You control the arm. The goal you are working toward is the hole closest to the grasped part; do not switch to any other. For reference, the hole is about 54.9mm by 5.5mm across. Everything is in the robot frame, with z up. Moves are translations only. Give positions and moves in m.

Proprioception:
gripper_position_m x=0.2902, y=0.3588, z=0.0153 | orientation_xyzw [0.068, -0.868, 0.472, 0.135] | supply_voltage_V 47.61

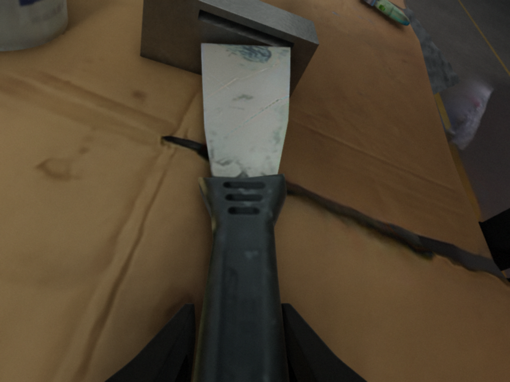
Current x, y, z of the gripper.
x=0.2902, y=0.3588, z=0.0153
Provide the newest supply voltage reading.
47.61 V
